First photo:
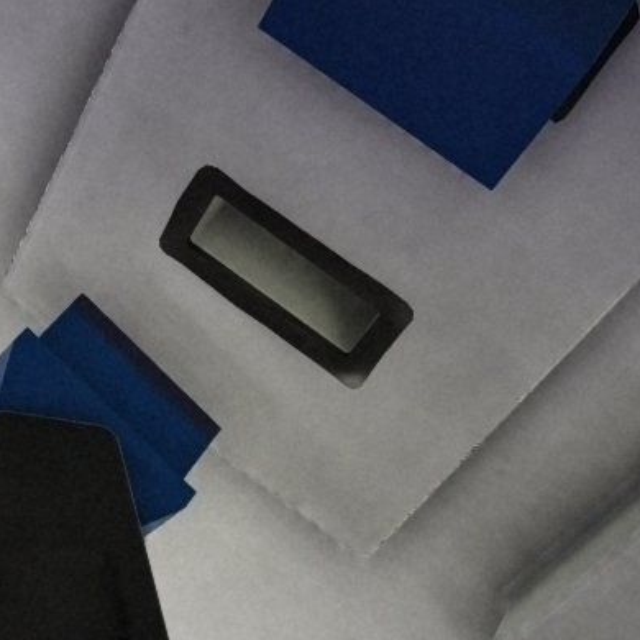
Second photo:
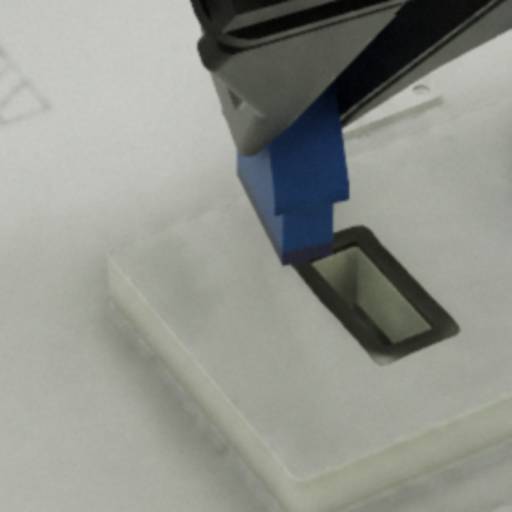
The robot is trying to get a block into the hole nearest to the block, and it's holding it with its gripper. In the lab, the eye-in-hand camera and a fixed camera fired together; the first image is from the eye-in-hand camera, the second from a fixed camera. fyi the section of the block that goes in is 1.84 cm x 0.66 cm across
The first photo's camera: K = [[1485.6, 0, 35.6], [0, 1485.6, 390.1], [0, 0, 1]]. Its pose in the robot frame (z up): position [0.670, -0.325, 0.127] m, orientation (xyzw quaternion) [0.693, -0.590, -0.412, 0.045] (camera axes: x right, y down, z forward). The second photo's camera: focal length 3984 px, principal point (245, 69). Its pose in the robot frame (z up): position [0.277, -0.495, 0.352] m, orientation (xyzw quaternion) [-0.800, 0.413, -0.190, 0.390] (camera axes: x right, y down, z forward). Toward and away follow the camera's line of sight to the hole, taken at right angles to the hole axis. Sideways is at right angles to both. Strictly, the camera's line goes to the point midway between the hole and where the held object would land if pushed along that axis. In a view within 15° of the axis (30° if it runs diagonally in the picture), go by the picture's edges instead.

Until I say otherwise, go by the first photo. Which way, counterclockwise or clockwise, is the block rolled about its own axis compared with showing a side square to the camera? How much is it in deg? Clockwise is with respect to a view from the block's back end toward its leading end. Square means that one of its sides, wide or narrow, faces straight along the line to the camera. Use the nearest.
5.5 degrees clockwise

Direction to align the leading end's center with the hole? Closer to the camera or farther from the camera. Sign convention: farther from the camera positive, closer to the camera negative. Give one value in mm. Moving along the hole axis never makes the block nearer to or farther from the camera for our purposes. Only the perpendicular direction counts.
-10

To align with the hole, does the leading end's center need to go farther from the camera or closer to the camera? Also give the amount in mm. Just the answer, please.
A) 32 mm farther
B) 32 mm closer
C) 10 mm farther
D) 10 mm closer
D

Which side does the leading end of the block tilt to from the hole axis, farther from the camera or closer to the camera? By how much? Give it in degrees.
0.8 degrees farther

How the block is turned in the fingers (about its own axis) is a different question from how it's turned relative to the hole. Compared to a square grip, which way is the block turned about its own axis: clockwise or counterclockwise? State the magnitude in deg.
5.9 degrees clockwise

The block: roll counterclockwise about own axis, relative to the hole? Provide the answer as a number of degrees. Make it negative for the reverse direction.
-11.6

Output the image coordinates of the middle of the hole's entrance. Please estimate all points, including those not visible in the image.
(280, 277)

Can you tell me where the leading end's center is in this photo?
(134, 376)

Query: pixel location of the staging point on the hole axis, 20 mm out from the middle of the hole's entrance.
(186, 391)

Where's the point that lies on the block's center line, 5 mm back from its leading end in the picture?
(109, 405)

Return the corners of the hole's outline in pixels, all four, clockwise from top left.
(214, 192), (382, 312), (344, 360), (183, 244)

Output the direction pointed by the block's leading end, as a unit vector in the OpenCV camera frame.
[0.51, -0.55, 0.67]

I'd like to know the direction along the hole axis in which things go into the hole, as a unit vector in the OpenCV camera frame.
[0.52, -0.55, 0.66]

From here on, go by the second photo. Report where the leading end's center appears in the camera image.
(284, 214)

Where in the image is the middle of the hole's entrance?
(370, 292)

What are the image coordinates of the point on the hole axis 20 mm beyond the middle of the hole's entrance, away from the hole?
(371, 171)

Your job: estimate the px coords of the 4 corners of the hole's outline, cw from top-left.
(306, 259), (356, 239), (436, 326), (385, 347)

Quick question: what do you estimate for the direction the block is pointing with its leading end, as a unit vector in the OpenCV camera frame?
[0.00, 0.78, 0.62]

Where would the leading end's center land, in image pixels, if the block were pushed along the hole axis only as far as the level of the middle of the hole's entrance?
(285, 293)

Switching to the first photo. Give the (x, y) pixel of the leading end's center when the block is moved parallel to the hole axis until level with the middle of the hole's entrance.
(196, 305)
